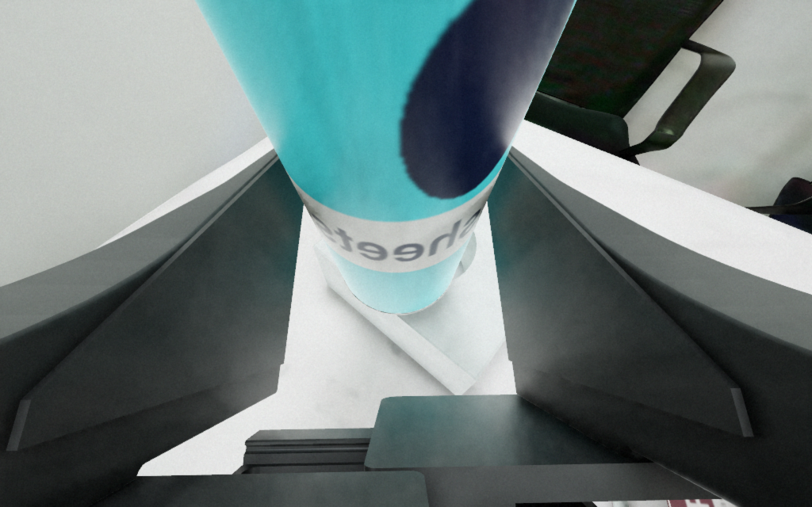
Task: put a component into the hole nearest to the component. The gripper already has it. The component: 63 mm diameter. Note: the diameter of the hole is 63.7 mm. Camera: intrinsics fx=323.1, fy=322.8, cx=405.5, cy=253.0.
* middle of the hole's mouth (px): (424, 239)
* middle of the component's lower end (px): (398, 257)
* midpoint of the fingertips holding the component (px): (394, 145)
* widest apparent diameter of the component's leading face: 116 px
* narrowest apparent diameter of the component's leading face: 107 px
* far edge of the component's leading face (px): (403, 208)
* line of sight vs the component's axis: 22°
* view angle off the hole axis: 35°
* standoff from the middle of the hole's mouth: 10 mm
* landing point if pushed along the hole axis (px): (398, 267)
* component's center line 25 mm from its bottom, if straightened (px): (399, 230)
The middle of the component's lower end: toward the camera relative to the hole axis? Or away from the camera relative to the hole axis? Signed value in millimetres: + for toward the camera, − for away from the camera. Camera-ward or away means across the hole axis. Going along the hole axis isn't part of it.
+21
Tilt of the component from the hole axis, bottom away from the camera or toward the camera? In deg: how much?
10° away
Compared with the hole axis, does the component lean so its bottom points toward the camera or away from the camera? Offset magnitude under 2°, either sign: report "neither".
away
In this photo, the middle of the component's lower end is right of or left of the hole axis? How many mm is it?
14 mm left
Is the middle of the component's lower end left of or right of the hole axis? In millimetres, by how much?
14 mm left
